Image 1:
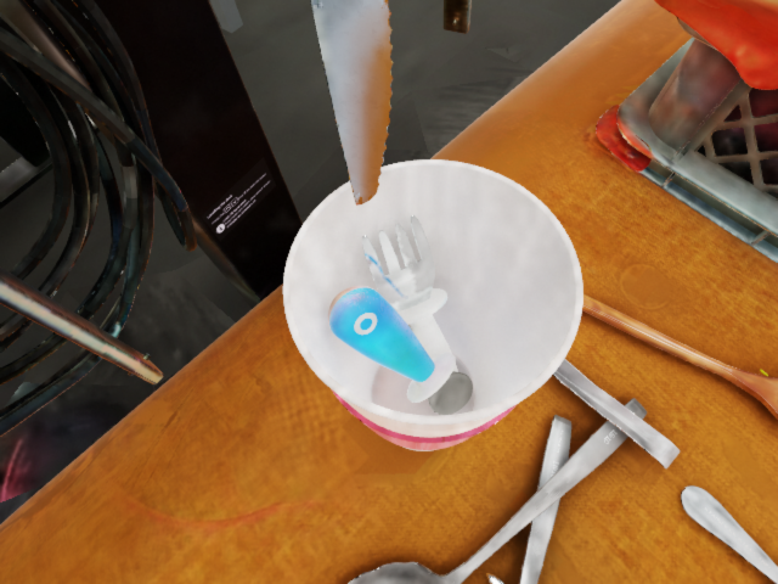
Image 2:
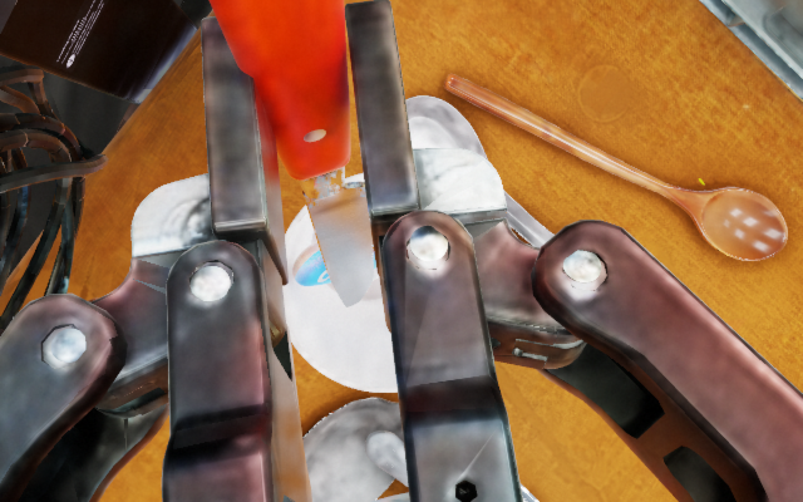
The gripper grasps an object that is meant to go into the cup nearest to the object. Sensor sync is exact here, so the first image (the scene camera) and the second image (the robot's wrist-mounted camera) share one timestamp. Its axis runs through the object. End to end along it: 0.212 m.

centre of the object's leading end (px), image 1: (365, 203)
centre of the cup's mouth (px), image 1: (429, 272)
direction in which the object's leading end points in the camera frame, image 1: [0.09, 0.76, 0.65]
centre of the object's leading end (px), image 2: (351, 305)
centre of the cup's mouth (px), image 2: (387, 283)
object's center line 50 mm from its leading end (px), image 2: (341, 266)
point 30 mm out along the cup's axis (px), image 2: (393, 295)
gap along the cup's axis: 34.8 mm
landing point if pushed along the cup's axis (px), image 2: (349, 290)
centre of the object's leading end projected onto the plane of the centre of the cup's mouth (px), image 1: (378, 275)
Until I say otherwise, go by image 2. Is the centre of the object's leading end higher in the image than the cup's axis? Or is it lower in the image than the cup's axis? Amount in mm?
lower, 2.6 mm
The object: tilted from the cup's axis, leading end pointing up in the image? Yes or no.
no
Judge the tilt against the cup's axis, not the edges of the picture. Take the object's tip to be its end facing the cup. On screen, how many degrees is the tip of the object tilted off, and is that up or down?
22.8°, down
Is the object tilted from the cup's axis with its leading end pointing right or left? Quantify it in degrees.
right, 4.5°
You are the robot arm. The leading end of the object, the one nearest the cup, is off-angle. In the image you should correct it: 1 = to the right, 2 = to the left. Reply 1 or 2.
2
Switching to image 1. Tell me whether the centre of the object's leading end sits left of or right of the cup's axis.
left
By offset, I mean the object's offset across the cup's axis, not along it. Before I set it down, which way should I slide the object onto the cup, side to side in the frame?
Right
